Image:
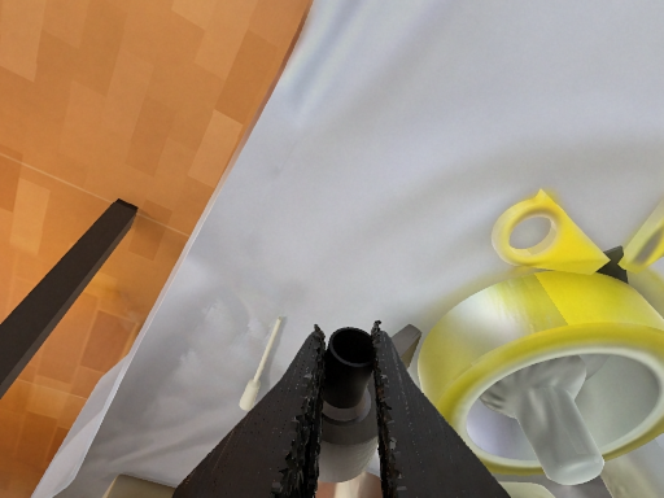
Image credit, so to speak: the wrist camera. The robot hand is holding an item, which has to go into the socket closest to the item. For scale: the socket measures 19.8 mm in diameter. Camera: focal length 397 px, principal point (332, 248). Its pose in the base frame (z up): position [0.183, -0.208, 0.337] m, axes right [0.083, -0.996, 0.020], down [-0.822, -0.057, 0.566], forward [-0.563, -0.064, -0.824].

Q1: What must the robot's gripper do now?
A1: Move the item 2 mm toward the viewer. Then push it straight in.

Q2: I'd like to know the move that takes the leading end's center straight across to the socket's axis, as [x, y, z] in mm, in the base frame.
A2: [0.0, -0.2, 2.0]

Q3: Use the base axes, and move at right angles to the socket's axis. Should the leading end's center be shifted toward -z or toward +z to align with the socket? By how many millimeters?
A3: +z, 2 mm

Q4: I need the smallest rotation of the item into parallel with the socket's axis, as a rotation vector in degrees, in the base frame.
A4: [0, 0, 2]
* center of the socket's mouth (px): (340, 397)
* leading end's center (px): (340, 389)
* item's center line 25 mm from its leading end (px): (353, 345)
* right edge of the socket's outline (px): (365, 404)
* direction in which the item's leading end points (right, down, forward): [-0.18, 0.81, 0.56]
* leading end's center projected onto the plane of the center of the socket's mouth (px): (339, 392)
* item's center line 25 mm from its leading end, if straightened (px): (351, 345)
